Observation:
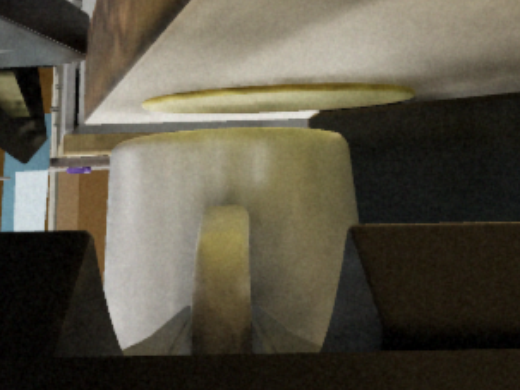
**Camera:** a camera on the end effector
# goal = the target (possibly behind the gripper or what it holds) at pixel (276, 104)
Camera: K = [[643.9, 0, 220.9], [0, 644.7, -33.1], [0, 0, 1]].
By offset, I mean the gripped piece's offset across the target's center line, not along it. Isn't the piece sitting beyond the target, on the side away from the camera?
Yes
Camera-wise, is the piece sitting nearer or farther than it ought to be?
farther
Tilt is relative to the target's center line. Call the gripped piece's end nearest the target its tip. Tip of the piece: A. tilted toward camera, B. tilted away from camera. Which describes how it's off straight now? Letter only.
B
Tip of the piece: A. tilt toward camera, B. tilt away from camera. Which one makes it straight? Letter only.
A
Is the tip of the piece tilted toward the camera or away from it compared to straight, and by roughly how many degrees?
Away from the camera, 4°
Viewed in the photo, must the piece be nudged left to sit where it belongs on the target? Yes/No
No
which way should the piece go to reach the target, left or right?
right
